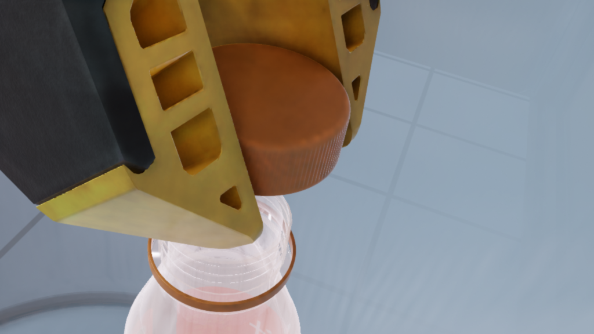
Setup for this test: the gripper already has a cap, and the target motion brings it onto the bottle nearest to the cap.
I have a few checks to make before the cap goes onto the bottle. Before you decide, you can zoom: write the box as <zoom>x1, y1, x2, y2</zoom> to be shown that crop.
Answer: <zoom>120, 10, 430, 320</zoom>
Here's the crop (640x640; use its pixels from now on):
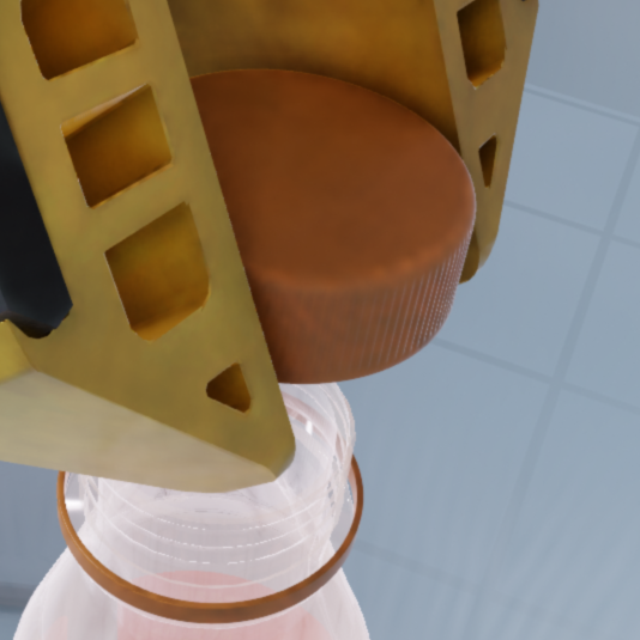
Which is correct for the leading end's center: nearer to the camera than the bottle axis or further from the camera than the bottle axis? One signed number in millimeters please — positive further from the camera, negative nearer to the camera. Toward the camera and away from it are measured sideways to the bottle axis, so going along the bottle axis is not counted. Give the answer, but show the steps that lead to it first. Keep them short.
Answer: Leading end at [281, 258], bottle at [220, 416]
Gap along the axis ≈ 24.6 mm
Pushed straight on, it lands at [261, 408]
Its miss has a component of 12.4 px further from the camera
Scale that way ≈ 5.66 px/mm
Offset = 12.4 / 5.66 = 2.2 mm
Final answer: +2.2
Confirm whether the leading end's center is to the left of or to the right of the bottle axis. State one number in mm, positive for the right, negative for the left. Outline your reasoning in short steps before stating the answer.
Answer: Leading end at [281, 258], bottle at [220, 416]
Gap along the axis ≈ 24.6 mm
Pushed straight on, it lands at [261, 408]
Its miss has a component of 40.4 px to the right
Scale that way ≈ 7.92 px/mm
Offset = 40.4 / 7.92 = 5.1 mm
Final answer: +5.1
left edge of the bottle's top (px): [78, 401]
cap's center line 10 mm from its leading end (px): [292, 187]
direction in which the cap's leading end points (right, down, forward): [-0.17, 0.73, 0.66]
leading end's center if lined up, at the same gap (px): [235, 265]
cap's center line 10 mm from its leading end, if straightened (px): [290, 186]
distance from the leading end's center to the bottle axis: 5.6 mm
